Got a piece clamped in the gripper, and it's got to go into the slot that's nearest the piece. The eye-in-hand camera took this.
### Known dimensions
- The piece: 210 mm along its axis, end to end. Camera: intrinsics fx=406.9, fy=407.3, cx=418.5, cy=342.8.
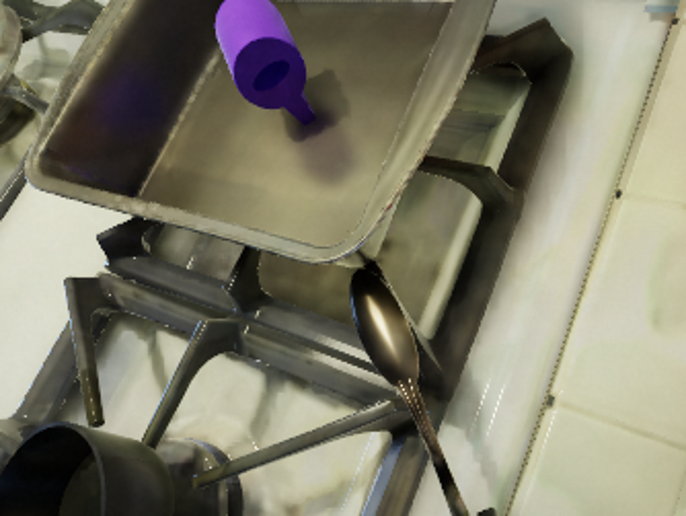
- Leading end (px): [357, 269]
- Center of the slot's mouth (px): [271, 76]
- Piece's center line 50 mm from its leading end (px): [400, 369]
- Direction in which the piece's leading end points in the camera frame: [-0.40, -0.87, 0.29]
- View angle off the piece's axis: 61 degrees
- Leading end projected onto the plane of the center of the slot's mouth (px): [279, 94]
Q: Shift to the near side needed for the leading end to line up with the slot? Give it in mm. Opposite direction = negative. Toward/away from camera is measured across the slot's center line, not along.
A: 10.9
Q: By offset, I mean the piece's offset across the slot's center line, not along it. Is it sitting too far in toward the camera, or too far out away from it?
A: Too far out away from it
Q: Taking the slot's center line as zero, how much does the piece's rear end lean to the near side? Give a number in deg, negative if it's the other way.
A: -3
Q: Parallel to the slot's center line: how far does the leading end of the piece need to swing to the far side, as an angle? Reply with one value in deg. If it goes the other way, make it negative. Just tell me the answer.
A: 3
